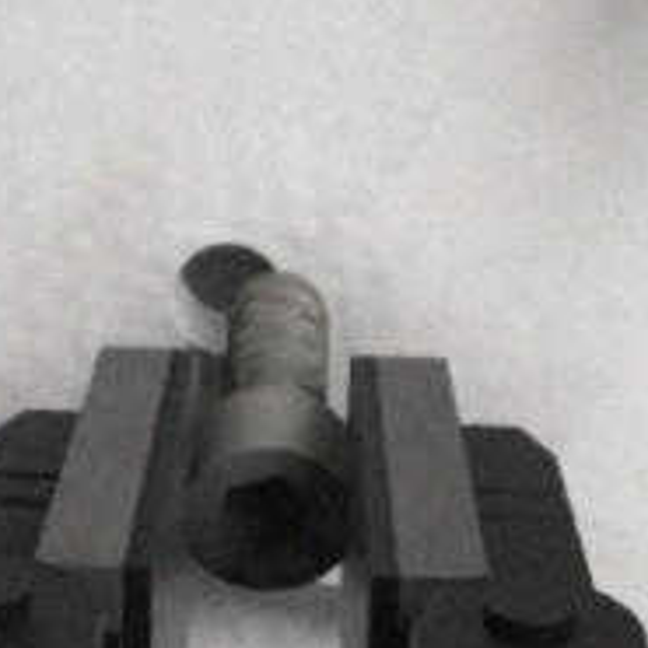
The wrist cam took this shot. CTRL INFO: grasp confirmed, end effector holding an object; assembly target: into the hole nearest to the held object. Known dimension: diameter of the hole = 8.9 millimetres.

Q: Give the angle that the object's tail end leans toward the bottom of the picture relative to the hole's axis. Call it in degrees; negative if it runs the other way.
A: +17

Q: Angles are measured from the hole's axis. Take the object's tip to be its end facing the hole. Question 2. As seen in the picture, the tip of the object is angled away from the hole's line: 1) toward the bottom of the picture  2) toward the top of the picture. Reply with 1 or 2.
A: 2

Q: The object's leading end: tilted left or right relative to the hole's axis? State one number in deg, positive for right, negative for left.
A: +1

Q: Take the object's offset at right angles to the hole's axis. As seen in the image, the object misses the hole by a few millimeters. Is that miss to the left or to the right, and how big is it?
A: To the right, 4 mm

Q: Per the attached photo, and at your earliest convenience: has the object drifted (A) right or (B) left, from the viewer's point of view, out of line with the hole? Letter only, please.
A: A
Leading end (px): (279, 314)
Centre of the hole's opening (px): (227, 299)
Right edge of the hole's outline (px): (283, 299)
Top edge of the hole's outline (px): (226, 244)
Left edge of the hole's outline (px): (171, 299)
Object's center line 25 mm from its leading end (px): (269, 497)
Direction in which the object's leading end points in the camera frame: [0.03, -0.44, 0.90]
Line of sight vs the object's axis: 31 deg

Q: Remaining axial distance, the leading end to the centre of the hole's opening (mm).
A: Unclear from nearly end-on: roughly 0 to 6 mm. A side view would settle it.
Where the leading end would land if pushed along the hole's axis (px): (279, 305)
